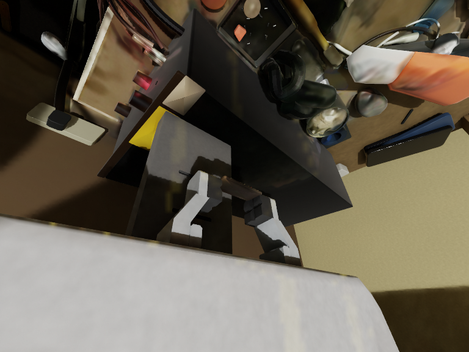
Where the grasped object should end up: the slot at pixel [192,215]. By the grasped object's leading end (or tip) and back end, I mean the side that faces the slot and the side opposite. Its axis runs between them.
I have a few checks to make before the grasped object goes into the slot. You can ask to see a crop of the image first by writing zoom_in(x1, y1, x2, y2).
zoom_in(130, 140, 260, 270)
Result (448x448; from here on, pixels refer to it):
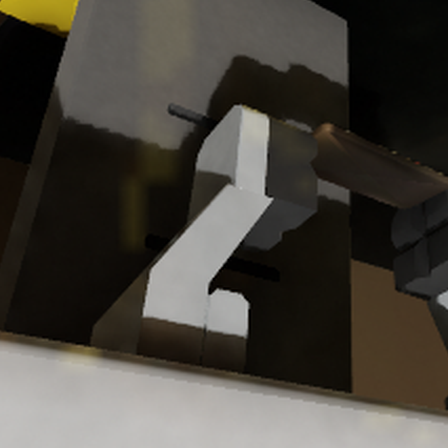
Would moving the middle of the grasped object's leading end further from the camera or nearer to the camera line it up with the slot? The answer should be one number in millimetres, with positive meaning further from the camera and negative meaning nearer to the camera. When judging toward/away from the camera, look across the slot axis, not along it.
-12.5
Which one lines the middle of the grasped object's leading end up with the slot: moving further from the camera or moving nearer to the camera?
Nearer
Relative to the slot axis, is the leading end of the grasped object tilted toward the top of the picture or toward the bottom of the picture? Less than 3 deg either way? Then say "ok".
ok
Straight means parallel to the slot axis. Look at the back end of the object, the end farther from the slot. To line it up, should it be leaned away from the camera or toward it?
Away
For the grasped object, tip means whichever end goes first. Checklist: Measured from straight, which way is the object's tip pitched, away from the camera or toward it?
The tip is pitched 5° away from the camera.
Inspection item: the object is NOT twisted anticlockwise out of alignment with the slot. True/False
True
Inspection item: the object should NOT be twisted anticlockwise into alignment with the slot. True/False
False
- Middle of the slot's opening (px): (216, 259)
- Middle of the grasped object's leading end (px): (342, 185)
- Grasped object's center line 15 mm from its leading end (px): (391, 157)
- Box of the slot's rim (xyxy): [143, 232, 280, 282]
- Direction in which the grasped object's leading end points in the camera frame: [-0.60, 0.39, 0.69]
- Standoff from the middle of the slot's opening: 30.4 mm
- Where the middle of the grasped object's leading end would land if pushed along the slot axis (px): (258, 237)
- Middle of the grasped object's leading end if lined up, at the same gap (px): (300, 206)
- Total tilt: 5 deg
